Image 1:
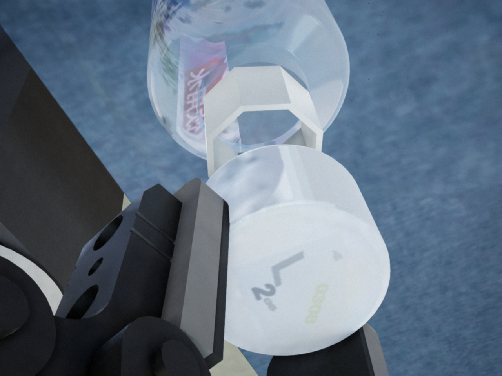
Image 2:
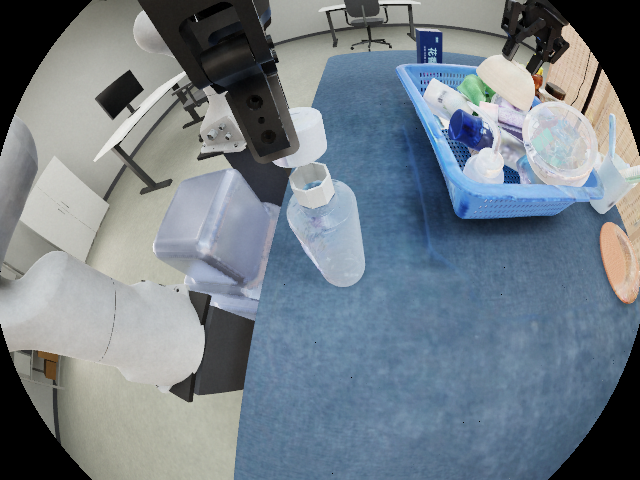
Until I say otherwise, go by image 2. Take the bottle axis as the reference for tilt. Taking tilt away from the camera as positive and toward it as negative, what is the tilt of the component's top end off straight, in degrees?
+4°

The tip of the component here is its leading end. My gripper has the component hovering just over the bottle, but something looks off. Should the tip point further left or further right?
Further right.

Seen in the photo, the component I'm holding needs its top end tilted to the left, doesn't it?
Yes
